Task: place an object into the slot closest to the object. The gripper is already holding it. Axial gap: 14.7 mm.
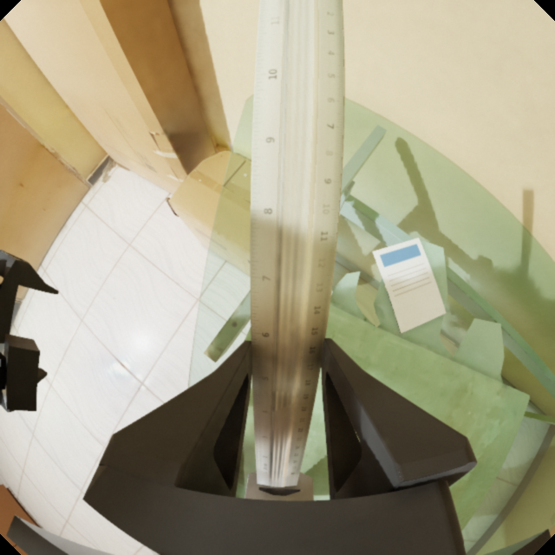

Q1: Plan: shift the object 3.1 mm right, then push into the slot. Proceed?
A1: Not yet. Tilt the object's tail end 2.4° farther from the camera, pivoting on its leading end. Then make that move, and guide it straight in.
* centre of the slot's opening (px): [279, 492]
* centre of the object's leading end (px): [276, 485]
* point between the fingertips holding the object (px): [287, 350]
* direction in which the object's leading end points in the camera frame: [-0.03, 0.93, 0.36]
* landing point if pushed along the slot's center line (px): [276, 492]
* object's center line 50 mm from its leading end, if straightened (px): [280, 455]
